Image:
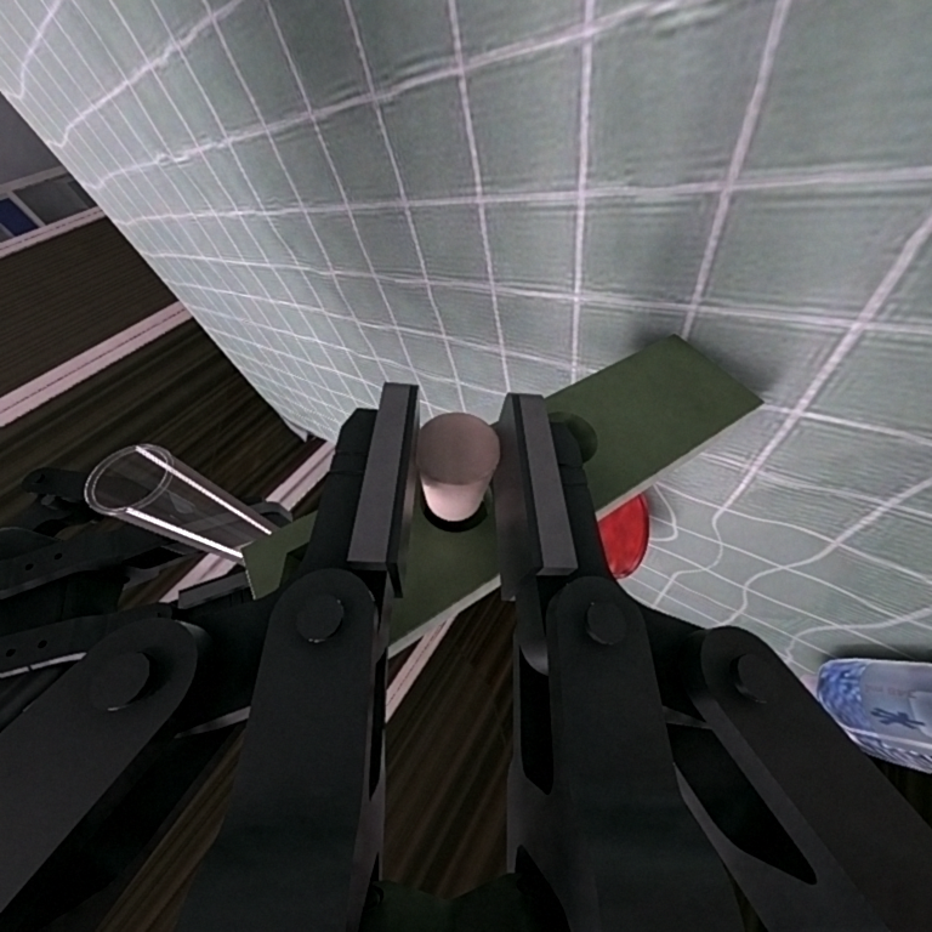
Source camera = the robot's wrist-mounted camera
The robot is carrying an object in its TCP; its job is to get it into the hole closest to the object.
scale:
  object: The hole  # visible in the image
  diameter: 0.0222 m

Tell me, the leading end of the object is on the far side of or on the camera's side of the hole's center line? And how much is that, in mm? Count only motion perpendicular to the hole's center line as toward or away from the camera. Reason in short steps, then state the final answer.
Leading end at [454, 495], hole at [455, 497]
Gap along the axis ≈ 5.3 mm
Pushed straight in, it lands at [454, 502]
Its miss has a component of 5.4 px towards the camera
Scale that way ≈ 3.02 px/mm
Offset = 5.4 / 3.02 = 1.8 mm
Answer: Camera's side, 1.8 mm

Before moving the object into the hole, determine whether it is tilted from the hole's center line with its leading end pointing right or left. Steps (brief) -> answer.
Leading end at [454, 495]
20 mm back along its center line: [456, 460]
If it were straight, that would be at [453, 460]
The difference has a component of 2.6 px right
At about 4.2 px/mm, that's 2.6 / 4.2 = 0.6 mm
Its tail end leans asin(0.6 / 20) = 2° that way, so its leading end points left
Answer: Left

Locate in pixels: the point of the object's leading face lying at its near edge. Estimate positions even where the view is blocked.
[454, 521]

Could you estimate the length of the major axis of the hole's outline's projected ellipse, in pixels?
73 px

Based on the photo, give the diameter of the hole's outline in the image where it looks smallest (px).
67 px

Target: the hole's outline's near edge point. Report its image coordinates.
[456, 532]

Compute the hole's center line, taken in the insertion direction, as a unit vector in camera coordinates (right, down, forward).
[-0.03, 0.49, 0.87]

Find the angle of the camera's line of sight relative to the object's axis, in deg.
24 degrees

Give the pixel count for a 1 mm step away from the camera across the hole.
3.0

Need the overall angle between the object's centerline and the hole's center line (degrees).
2 degrees
